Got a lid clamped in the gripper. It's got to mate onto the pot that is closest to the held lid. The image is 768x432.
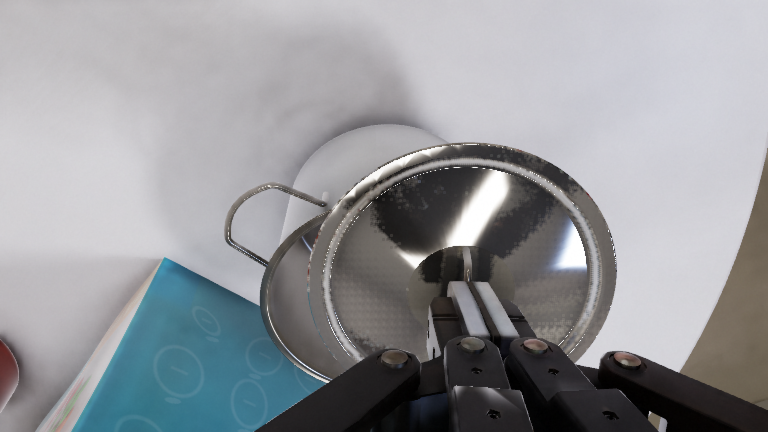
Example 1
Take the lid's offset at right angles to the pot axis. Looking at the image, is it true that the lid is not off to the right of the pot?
No
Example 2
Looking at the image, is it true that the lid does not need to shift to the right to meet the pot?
Yes
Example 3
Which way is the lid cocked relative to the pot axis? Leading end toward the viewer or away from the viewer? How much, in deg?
away, 10 degrees
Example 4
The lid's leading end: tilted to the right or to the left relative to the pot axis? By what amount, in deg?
right, 1 degree
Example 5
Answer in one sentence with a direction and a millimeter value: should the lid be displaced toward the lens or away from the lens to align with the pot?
It should be displaced 17.0 mm away from the lens.
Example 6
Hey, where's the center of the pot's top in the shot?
(392, 309)
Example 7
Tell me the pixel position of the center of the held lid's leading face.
(459, 286)
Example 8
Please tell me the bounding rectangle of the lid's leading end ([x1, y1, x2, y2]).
[327, 160, 593, 390]
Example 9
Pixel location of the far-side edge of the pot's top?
(407, 394)
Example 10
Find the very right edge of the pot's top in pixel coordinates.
(525, 293)
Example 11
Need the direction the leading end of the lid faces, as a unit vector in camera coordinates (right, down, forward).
[0.02, -0.39, 0.92]
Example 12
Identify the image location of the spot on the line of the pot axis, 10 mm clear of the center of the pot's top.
(393, 328)
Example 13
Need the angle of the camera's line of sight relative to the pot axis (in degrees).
43 degrees
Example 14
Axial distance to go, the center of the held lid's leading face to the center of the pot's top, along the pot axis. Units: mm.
11.1 mm
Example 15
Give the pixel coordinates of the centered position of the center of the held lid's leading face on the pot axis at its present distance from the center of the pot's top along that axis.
(393, 331)
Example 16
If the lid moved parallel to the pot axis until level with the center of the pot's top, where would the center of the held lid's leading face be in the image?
(454, 265)
